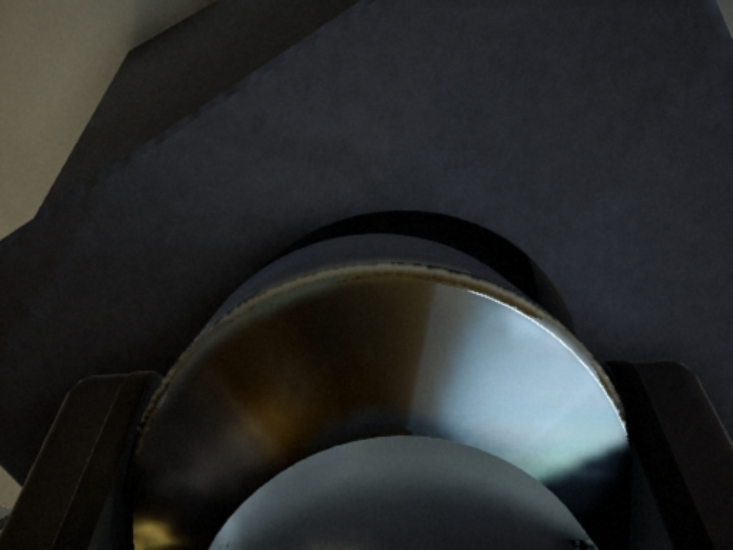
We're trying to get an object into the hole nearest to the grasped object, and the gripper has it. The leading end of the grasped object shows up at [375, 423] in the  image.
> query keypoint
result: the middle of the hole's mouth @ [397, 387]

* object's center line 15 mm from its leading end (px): [385, 498]
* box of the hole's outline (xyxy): [213, 210, 578, 537]
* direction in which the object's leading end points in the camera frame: [-0.04, -0.16, 0.99]
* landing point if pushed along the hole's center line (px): [373, 394]

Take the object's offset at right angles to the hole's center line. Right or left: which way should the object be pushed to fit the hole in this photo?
It should be pushed to the right.

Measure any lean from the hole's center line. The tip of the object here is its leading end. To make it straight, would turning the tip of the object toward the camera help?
Yes

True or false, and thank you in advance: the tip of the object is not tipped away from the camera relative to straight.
False

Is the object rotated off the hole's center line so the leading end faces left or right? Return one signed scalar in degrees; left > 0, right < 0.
+2

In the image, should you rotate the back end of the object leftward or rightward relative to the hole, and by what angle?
Leftward, 2°

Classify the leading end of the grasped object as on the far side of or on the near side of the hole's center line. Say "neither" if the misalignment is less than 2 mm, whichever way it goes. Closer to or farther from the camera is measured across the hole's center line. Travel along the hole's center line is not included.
neither

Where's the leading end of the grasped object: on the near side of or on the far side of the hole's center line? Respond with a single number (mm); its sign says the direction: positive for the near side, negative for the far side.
0
